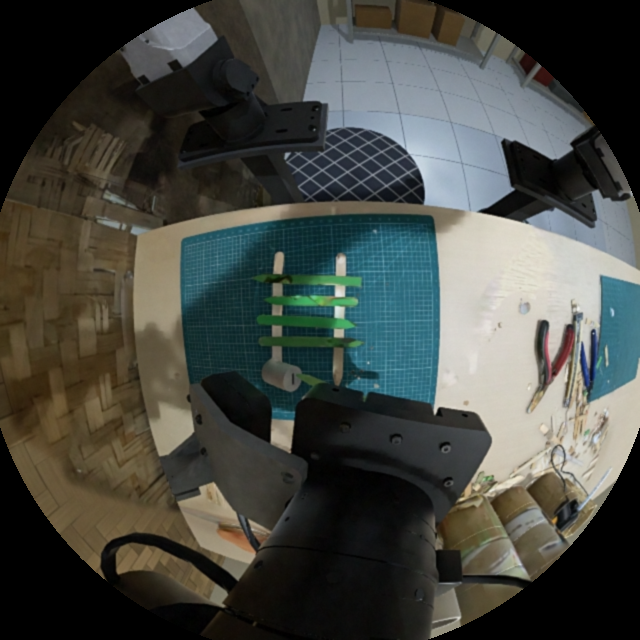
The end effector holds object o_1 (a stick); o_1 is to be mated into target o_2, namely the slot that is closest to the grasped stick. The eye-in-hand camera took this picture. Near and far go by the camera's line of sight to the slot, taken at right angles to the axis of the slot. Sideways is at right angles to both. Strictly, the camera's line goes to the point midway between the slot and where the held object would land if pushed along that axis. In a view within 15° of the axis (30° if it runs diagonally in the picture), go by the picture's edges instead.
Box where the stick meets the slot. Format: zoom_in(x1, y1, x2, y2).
zoom_in(240, 330, 340, 430)
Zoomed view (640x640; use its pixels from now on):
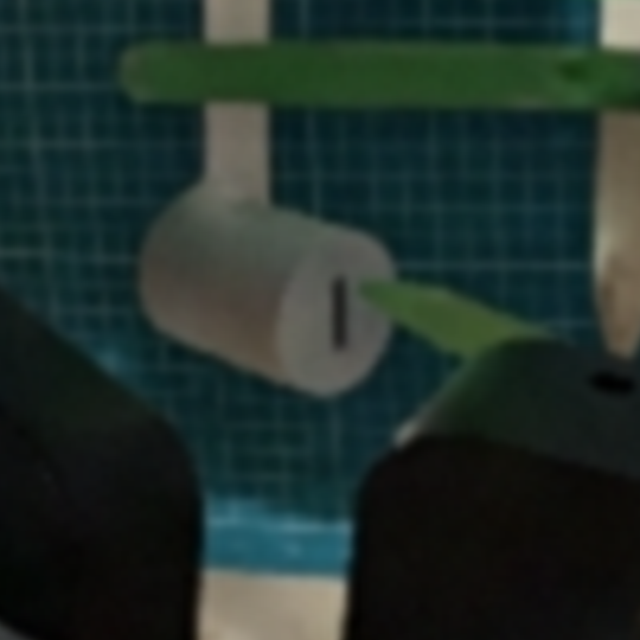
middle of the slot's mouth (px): (339, 314)
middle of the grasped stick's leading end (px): (359, 285)
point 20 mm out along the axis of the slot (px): (446, 350)
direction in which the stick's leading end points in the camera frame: [-0.84, -0.20, 0.50]
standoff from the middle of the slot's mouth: 2 mm
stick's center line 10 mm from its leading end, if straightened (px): (411, 302)
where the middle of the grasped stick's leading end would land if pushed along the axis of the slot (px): (350, 282)
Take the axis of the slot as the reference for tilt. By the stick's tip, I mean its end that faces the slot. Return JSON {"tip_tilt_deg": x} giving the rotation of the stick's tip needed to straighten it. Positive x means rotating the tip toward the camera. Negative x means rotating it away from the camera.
{"tip_tilt_deg": -10}
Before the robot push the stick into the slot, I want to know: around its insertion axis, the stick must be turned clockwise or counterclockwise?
Clockwise
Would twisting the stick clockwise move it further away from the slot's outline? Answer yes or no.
No
